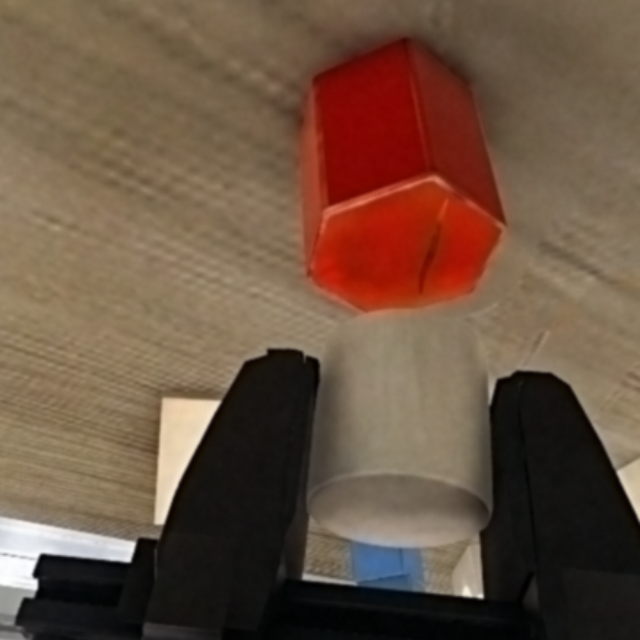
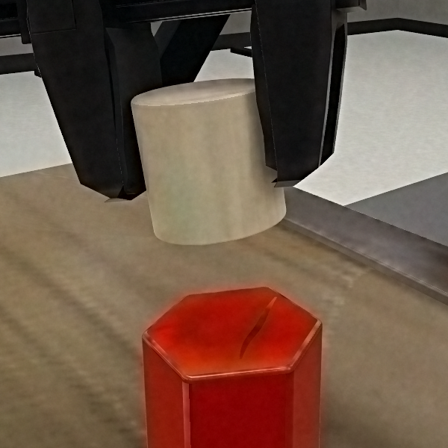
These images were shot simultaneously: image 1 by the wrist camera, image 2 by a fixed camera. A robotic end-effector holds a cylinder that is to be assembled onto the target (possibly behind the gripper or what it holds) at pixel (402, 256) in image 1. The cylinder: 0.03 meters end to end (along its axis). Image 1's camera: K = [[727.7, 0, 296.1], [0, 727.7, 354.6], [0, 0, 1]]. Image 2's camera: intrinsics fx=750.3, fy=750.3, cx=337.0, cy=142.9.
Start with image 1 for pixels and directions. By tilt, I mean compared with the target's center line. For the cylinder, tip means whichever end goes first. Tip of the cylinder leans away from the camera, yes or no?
Yes
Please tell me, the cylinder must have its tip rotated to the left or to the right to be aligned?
To the left.
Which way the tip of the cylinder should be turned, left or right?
It should be turned to the left.
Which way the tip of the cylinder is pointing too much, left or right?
It points too much to the right.
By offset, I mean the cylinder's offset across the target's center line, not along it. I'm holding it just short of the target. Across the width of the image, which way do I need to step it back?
To the right.
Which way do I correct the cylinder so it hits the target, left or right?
right
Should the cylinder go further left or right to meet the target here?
right
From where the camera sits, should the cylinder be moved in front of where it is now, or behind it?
behind
